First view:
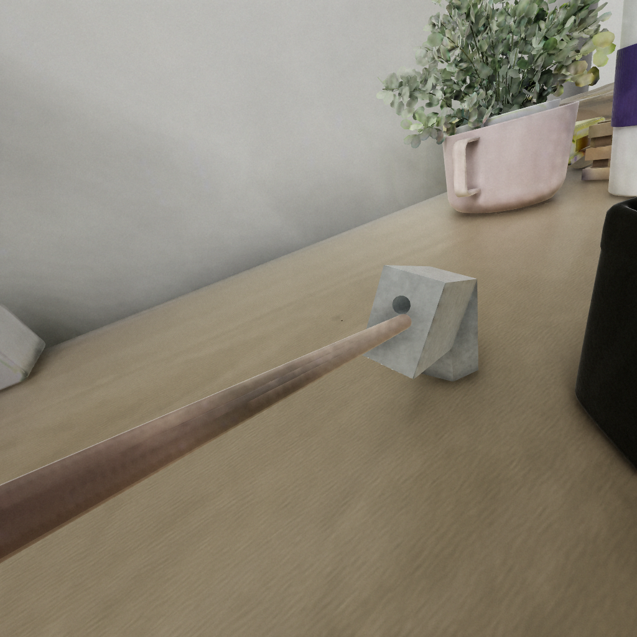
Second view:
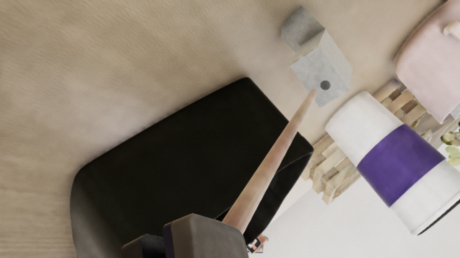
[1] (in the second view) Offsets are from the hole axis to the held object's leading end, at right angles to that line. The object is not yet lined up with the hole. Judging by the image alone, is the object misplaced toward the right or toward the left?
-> Toward the left
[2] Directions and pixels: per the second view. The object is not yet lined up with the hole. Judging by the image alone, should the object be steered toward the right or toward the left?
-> Toward the right
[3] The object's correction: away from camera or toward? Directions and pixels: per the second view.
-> Toward the camera.
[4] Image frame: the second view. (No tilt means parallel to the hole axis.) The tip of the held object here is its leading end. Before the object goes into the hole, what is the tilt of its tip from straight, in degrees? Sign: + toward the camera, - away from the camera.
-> -3°
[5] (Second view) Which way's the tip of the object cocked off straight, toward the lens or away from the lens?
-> Away
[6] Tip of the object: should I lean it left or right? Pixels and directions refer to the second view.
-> Left.
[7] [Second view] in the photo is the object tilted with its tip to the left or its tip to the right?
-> right
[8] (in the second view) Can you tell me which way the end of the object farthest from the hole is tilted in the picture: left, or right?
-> Left
